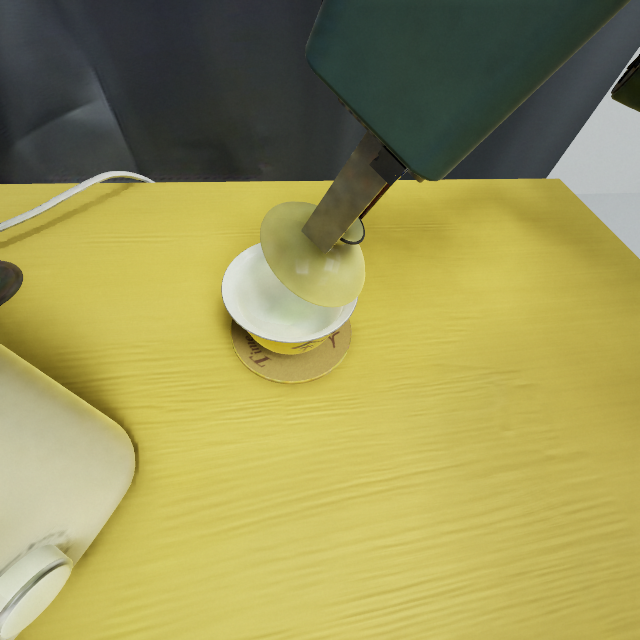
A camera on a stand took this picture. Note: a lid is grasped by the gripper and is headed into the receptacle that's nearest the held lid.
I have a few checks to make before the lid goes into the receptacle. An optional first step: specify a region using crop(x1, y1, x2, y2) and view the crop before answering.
crop(160, 130, 450, 420)
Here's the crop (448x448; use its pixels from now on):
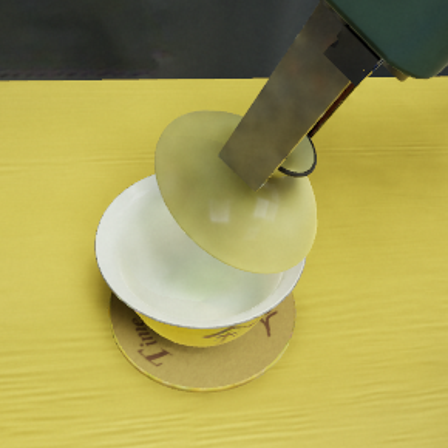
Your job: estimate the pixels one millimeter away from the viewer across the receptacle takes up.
1.8
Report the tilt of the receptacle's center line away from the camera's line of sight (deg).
41 degrees
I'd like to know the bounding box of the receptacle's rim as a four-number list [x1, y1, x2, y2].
[99, 170, 302, 323]
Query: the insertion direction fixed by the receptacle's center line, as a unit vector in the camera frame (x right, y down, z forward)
[-0.09, 0.57, 0.82]
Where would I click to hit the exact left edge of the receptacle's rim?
(100, 230)
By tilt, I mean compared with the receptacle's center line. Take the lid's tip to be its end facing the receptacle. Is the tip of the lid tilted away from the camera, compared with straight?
Yes
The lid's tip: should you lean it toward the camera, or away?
toward
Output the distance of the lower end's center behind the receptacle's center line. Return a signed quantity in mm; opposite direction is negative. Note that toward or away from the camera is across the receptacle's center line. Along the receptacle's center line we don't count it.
6.5
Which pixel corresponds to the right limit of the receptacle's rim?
(302, 245)
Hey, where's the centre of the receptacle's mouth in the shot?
(203, 238)
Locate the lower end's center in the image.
(241, 190)
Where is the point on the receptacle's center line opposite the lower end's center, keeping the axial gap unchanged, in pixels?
(204, 198)
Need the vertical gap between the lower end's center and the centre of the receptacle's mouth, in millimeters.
23.2 mm
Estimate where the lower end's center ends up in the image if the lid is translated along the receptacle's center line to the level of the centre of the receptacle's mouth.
(236, 229)
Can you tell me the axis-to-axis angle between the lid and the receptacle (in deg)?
27 degrees
